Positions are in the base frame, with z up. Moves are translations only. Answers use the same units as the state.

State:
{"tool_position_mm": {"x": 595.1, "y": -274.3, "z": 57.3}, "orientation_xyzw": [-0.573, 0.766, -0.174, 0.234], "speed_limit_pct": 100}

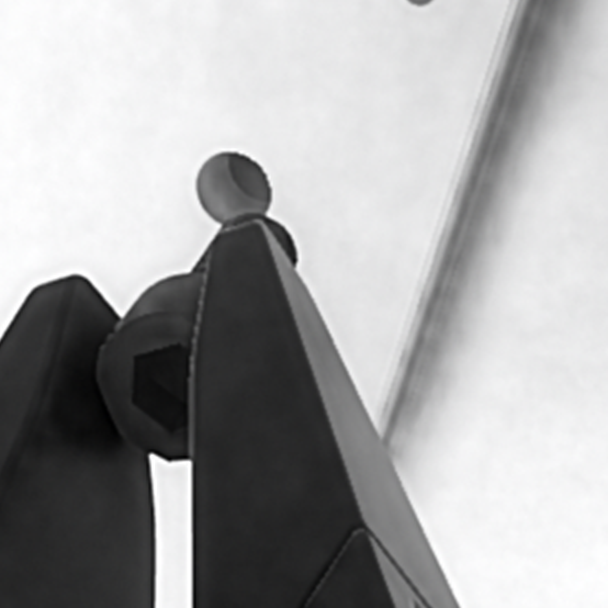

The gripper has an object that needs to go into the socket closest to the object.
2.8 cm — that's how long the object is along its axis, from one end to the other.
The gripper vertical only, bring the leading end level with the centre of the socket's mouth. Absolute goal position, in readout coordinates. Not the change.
{"x": 595.1, "y": -274.3, "z": 34.9}

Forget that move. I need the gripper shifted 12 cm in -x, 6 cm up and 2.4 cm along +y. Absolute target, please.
{"x": 475.1, "y": -250.3, "z": 117.3}

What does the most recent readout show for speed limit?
100%
